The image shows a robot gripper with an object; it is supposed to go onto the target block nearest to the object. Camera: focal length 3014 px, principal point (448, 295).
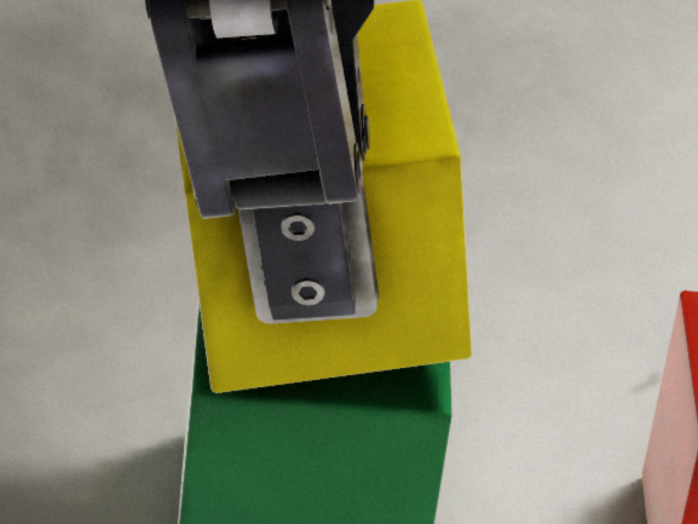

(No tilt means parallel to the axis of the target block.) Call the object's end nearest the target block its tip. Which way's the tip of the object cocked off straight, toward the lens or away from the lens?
Away
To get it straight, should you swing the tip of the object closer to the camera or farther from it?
closer
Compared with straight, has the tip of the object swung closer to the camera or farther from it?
farther
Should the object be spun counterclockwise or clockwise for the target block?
Clockwise
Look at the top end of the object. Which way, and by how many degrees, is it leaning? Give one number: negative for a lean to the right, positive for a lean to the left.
+10°
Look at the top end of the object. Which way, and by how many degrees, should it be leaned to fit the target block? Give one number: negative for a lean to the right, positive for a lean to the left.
-10°
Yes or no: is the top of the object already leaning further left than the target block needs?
yes
